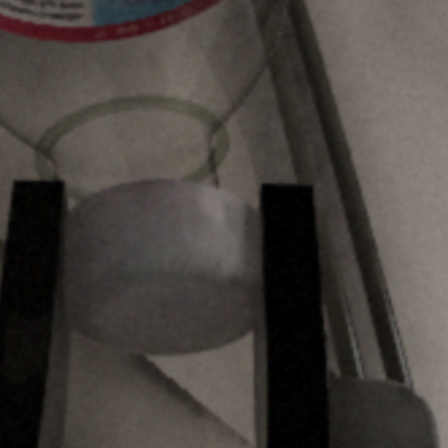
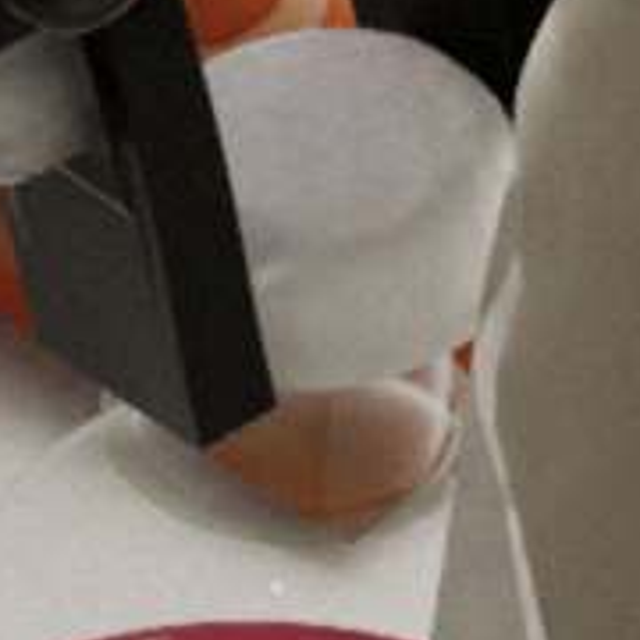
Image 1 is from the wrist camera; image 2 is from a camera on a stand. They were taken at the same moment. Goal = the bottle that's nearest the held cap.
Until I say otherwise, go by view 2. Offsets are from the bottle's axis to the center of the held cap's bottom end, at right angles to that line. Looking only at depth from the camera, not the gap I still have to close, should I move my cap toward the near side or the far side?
Toward the near side.

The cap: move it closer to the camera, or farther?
Closer

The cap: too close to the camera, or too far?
Too far

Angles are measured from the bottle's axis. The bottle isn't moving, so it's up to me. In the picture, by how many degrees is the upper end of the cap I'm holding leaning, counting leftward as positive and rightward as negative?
10°

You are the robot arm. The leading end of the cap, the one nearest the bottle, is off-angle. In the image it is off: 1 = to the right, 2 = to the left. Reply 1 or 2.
1

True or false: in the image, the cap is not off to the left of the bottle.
True
